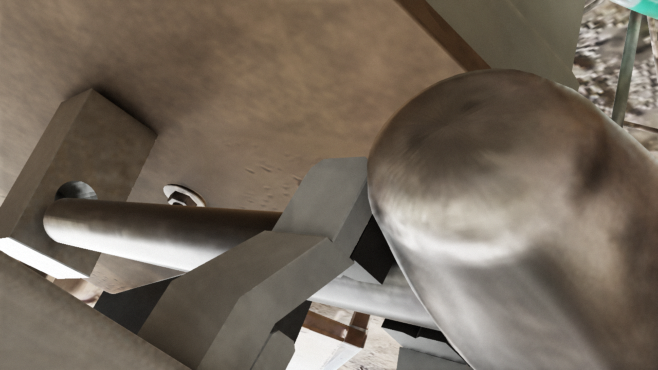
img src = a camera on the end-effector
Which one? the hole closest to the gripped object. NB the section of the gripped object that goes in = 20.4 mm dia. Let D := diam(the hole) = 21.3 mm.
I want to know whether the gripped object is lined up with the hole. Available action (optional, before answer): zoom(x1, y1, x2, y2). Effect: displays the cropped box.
zoom(0, 130, 240, 370)
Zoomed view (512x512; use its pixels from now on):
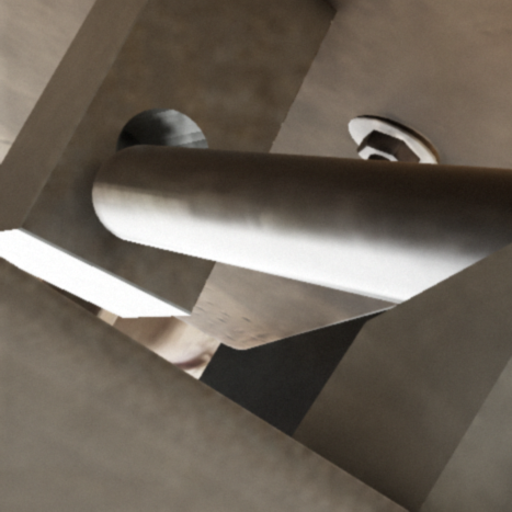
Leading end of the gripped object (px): (142, 193)
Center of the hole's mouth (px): (163, 155)
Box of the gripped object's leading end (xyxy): [91, 145, 191, 242]
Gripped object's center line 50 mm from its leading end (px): (238, 207)
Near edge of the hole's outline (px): (116, 163)
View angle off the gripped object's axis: 18°
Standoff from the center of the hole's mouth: 17 mm
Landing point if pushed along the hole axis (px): (107, 199)
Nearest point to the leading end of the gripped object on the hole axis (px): (200, 147)
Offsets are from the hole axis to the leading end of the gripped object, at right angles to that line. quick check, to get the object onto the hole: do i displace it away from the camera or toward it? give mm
away from the camera, 14 mm
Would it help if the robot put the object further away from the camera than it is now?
Yes
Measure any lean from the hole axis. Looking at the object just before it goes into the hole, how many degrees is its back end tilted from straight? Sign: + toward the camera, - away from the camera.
+7°
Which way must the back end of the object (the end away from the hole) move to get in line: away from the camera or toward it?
Away from the camera
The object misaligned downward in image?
Yes
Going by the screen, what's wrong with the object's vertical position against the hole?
It's low
